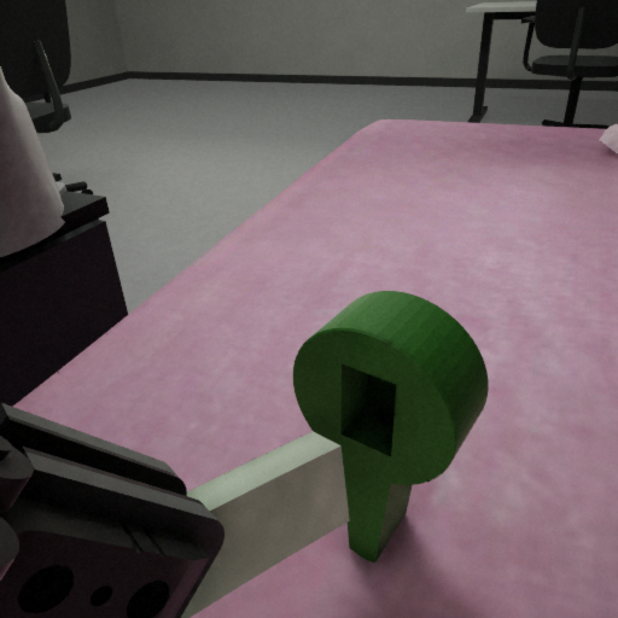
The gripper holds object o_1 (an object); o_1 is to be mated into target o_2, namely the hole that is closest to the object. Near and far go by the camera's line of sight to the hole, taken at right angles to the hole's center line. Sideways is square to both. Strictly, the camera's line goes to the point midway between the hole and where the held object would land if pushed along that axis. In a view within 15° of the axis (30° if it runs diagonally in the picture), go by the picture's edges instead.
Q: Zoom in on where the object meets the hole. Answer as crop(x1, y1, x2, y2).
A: crop(190, 288, 520, 618)
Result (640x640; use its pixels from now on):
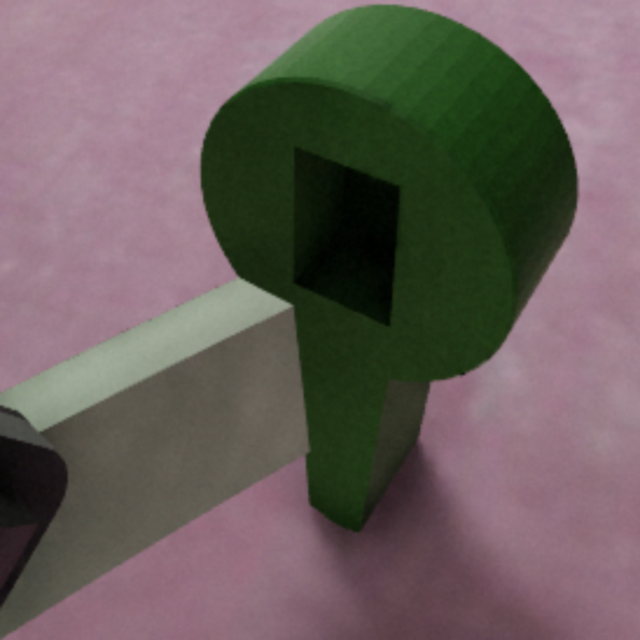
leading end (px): [273, 363]
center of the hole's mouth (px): [343, 238]
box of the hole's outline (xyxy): [293, 146, 400, 327]
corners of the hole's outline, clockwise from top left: [294, 146], [400, 186], [390, 327], [293, 283]
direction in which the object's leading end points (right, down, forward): [0.78, -0.26, 0.57]
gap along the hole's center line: 2.1 cm
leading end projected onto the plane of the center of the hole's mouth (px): [361, 256]
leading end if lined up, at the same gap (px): [253, 342]

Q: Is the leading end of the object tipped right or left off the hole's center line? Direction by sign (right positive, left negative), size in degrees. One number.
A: 17

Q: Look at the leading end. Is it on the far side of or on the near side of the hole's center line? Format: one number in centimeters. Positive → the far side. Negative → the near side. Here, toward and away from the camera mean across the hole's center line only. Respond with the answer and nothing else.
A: 0.0

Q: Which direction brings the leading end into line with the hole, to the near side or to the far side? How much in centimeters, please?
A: 0.0 cm

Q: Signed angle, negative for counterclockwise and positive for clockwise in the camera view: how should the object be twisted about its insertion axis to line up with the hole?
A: 14°
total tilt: 18°
